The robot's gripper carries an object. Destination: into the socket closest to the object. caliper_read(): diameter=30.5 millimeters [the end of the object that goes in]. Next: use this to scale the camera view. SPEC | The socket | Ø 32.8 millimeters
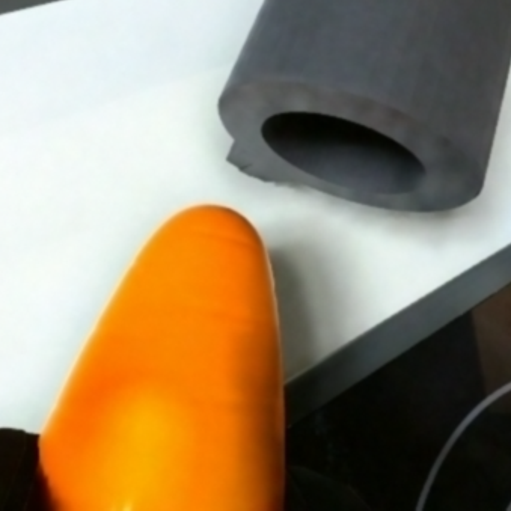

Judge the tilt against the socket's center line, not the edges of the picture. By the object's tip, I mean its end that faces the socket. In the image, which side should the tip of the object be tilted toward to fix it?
Right

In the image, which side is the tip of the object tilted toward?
Left

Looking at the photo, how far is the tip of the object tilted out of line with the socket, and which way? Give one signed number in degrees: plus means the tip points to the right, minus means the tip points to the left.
-10.5°

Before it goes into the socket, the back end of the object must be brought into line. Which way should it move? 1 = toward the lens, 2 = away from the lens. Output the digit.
2

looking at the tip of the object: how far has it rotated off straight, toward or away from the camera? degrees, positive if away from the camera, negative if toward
+2.9°

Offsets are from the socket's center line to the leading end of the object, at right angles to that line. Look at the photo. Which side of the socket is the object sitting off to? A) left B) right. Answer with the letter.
A

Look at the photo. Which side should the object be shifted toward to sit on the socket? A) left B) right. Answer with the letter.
B

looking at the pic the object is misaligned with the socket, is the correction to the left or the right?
to the right
